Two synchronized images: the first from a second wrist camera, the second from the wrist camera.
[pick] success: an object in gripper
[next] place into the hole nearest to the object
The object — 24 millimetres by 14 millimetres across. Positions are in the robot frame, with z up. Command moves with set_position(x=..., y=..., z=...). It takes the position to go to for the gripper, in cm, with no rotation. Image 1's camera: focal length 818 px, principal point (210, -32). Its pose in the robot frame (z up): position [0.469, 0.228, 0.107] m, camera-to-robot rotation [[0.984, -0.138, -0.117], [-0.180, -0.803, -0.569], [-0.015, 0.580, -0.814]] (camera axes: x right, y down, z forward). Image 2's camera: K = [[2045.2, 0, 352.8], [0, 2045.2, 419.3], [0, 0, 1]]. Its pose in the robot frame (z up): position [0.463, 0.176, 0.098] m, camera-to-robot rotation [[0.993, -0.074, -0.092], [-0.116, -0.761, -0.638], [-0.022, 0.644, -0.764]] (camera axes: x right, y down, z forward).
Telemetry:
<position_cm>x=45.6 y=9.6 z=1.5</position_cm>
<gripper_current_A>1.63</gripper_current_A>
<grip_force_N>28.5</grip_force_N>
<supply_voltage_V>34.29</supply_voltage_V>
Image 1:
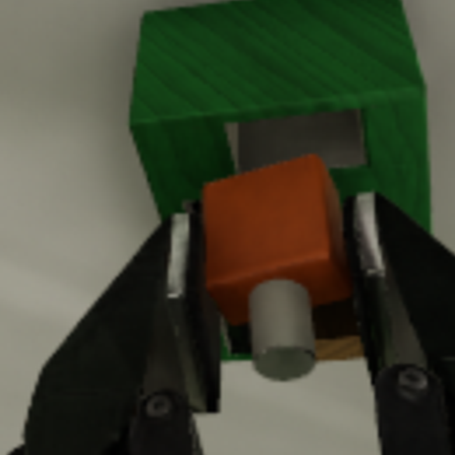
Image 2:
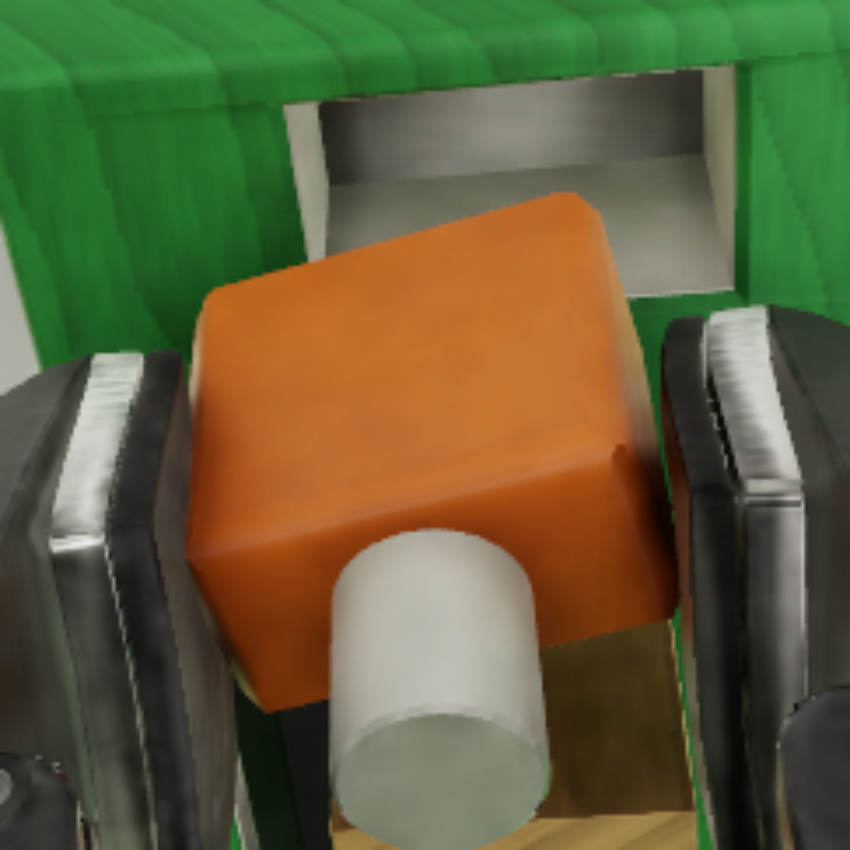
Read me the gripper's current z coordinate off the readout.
1.5
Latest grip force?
28.5 N
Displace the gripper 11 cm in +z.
set_position(x=45.6, y=9.6, z=12.5)
